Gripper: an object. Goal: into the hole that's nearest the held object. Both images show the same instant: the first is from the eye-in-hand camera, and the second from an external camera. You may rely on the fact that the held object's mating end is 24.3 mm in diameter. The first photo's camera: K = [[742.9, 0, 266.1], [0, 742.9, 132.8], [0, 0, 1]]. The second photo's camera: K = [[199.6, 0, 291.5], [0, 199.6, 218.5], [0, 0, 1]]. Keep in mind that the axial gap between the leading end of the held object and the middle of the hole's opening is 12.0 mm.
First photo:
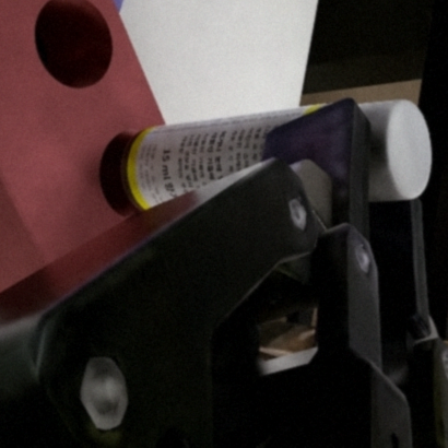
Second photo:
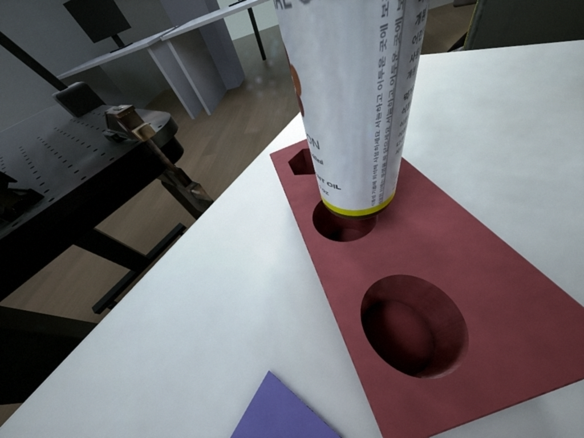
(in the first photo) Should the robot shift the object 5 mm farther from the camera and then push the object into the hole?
Yes. It's already straight, so go ahead.
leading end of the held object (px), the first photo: (151, 171)
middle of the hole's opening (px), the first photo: (134, 173)
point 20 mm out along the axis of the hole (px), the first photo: (185, 170)
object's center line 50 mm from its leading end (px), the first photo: (302, 159)
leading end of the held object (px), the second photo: (356, 194)
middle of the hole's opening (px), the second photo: (343, 214)
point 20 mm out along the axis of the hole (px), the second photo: (340, 177)
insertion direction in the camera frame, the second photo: [0.25, 0.59, 0.77]
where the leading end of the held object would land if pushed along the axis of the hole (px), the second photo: (356, 215)
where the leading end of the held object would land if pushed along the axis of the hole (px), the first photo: (121, 173)

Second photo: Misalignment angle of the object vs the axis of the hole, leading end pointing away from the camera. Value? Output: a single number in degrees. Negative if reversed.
0

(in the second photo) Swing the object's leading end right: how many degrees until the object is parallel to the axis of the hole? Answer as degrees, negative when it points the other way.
0
